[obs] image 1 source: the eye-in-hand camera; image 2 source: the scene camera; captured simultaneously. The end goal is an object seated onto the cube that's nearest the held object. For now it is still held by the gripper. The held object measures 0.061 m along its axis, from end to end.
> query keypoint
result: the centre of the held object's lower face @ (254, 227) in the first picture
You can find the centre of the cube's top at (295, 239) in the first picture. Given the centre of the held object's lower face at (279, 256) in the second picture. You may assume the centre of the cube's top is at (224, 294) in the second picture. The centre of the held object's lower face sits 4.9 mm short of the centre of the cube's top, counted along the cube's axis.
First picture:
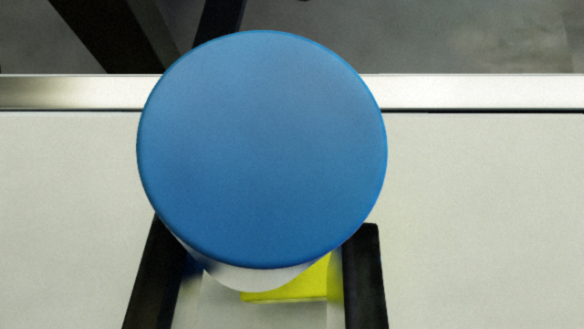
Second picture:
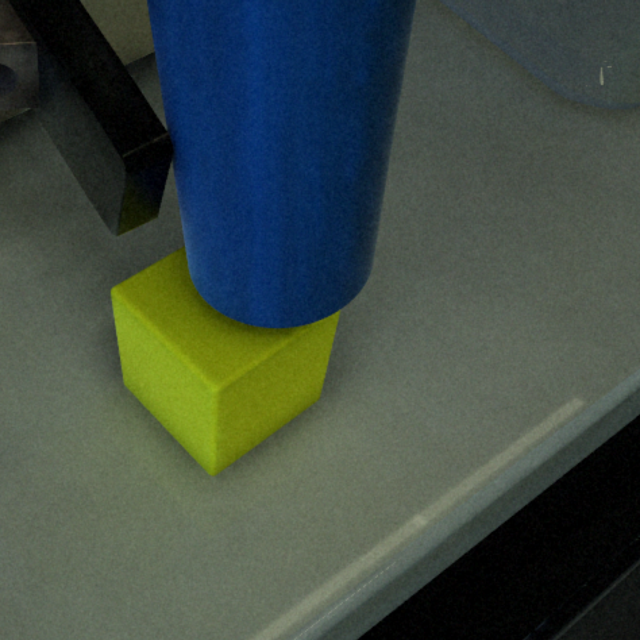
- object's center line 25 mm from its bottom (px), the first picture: (259, 205)
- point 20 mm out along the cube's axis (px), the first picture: (293, 224)
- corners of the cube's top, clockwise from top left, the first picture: (236, 186), (347, 181), (357, 295), (238, 302)
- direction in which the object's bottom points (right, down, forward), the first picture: [-0.10, 0.29, 0.95]
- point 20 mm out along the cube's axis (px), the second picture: (229, 199)
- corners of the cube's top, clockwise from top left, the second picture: (106, 286), (232, 213), (346, 302), (214, 392)
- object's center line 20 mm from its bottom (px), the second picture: (277, 158)
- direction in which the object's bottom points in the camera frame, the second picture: [0.14, 0.53, 0.84]
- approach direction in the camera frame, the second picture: [0.02, 0.58, 0.81]
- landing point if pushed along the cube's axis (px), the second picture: (276, 277)
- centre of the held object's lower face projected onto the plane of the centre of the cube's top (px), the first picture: (256, 230)
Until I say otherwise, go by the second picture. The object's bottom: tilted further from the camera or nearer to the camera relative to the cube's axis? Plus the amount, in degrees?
further, 4°
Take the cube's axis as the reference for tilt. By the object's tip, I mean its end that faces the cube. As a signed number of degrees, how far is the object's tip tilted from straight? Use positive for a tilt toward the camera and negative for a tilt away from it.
-4°
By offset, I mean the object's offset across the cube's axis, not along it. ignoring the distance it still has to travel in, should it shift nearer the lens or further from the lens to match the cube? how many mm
nearer the lens, 4.9 mm
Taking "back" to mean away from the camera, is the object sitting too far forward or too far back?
too far back
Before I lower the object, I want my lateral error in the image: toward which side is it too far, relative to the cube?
The right.
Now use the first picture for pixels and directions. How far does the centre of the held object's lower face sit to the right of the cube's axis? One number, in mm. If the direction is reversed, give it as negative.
-9.5
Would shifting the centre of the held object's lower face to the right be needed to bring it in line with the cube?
yes
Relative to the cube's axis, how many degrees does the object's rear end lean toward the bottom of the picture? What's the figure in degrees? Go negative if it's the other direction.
1
